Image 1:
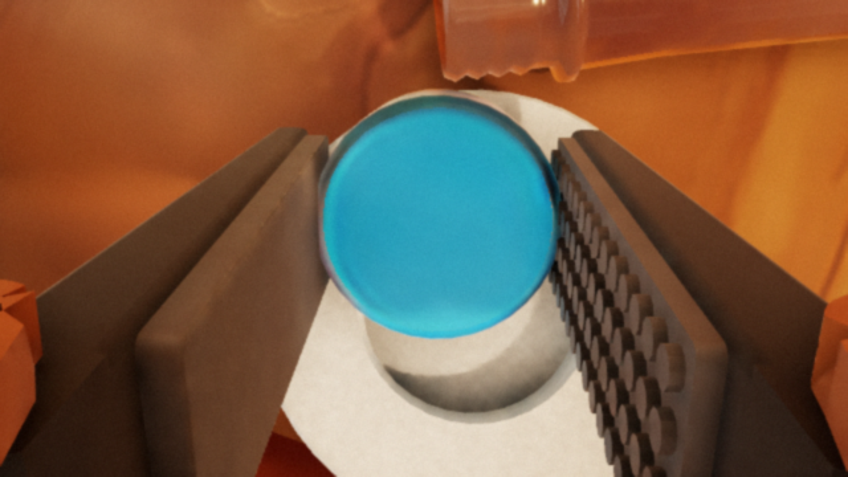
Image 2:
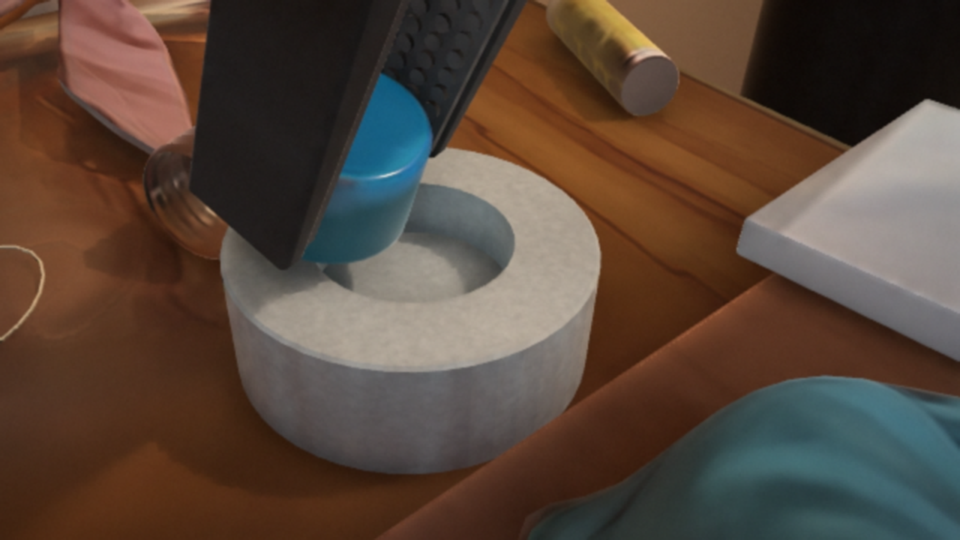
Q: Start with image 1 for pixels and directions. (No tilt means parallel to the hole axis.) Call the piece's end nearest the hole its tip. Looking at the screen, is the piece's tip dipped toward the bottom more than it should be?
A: No

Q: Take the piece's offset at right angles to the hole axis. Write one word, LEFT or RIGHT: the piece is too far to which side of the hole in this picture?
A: LEFT

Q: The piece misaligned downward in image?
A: No

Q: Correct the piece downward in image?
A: Yes

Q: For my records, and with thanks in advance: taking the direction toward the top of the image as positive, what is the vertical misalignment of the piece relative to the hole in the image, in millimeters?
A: +16 mm

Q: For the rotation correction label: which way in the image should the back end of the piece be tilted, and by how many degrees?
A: Right, 2°
